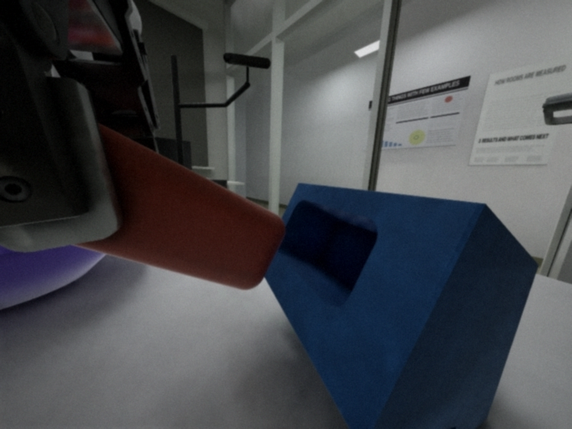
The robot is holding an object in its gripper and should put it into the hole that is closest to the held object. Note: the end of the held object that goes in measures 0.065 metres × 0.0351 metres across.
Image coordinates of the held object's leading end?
[257, 240]

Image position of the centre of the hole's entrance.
[312, 239]

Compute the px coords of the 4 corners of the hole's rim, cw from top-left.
[299, 198], [385, 222], [338, 318], [275, 248]

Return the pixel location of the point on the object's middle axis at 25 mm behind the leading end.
[214, 222]

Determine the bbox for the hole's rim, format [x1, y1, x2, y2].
[275, 198, 385, 318]

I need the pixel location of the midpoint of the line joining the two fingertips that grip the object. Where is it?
[132, 228]

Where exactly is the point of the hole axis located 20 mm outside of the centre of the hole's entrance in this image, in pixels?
[280, 226]

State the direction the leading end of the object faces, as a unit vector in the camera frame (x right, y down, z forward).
[0.79, 0.42, 0.44]

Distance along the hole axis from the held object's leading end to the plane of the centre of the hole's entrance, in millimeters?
20 mm

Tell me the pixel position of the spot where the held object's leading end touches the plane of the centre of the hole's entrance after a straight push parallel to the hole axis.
[286, 250]

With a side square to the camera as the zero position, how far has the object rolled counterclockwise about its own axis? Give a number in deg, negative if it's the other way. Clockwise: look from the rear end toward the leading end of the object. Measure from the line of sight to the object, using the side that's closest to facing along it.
-9.3

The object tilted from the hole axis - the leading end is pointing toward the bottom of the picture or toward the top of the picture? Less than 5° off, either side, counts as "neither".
neither

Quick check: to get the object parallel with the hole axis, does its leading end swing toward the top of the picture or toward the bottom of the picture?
Up

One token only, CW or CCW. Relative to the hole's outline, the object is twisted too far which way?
CCW

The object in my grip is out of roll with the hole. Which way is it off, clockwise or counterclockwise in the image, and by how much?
Counterclockwise, by 2.4°.

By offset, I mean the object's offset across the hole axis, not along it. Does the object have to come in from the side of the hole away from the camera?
Yes

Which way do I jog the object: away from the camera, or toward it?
toward
